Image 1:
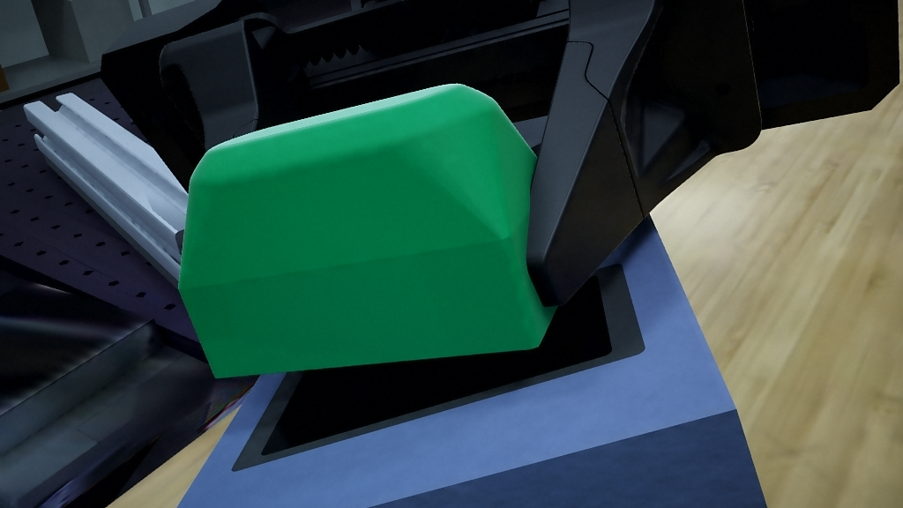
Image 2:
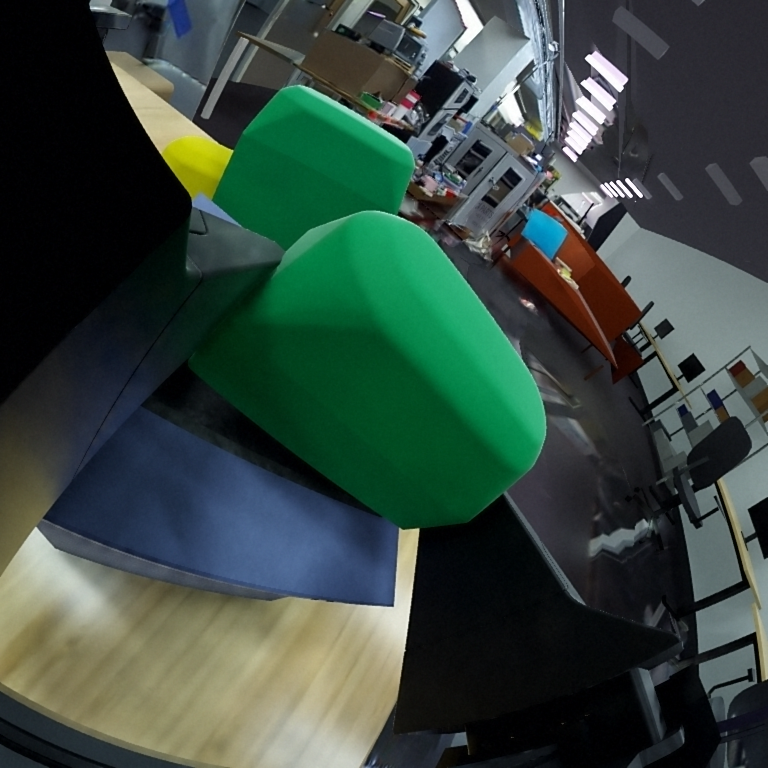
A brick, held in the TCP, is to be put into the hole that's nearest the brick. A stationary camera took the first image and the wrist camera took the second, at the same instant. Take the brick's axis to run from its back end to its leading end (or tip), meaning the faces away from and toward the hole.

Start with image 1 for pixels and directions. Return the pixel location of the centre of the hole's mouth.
(437, 361)
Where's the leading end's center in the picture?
(395, 323)
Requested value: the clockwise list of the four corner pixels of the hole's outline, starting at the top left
(307, 366), (597, 274), (612, 353), (258, 457)
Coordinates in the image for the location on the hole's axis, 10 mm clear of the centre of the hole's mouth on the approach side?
(417, 315)
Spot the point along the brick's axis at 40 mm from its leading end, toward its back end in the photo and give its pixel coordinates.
(328, 118)
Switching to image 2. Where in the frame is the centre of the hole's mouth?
(293, 401)
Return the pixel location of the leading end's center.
(334, 408)
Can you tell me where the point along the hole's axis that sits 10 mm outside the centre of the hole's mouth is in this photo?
(322, 390)
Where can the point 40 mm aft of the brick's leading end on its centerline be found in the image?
(488, 341)
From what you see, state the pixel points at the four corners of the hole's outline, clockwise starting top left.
(208, 275), (381, 404), (372, 505), (148, 395)
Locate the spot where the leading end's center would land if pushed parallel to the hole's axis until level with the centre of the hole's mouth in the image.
(307, 417)
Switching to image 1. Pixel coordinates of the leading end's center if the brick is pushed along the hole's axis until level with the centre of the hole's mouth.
(413, 363)
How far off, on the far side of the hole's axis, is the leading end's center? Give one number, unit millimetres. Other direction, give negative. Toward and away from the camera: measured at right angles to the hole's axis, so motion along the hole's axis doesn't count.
3.3
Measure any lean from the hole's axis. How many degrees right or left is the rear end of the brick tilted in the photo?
6.1° right.
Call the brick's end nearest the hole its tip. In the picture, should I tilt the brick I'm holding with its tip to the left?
No
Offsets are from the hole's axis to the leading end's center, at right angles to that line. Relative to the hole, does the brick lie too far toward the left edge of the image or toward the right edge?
It lies too far toward the left edge.
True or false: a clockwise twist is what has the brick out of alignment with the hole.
True
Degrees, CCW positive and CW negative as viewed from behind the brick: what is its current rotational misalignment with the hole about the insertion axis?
-13.3°
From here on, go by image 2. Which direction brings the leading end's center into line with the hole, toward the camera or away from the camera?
Toward
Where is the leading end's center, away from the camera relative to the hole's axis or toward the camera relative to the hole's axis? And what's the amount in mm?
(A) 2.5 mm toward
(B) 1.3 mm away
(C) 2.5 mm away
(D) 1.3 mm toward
C
